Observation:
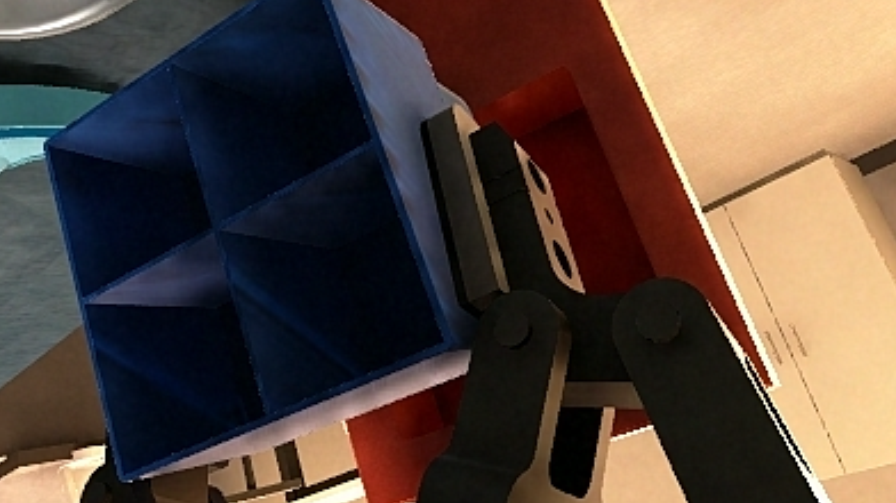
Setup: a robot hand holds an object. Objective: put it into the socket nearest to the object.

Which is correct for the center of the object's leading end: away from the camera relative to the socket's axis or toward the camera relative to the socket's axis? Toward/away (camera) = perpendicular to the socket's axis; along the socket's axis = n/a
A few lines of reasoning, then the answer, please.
Leading end at (388, 257), socket at (483, 254)
Gap along the axis ≈ 7.6 mm
Pushed straight in, it lands at (403, 262)
Its miss has a component of 73.3 px away from the camera
Scale that way ≈ 4.01 px/mm
Offset = 73.3 / 4.01 = 18.3 mm
=> away
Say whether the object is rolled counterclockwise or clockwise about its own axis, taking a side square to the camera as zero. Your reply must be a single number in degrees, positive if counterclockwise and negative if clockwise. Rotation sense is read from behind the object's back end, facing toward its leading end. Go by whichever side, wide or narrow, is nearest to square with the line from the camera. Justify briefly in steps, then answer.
Across its leading end, its midline runs from (347, 140) to (432, 386)
Square to the camera, that would run from (410, 126) to (365, 390)
So it's rolled about 32° counterclockwise
=> 32
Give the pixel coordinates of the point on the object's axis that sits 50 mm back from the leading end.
(251, 234)
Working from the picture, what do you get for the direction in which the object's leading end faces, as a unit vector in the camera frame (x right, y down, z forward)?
[0.45, 0.10, 0.88]
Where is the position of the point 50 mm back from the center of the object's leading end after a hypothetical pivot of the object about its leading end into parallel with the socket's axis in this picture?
(254, 215)
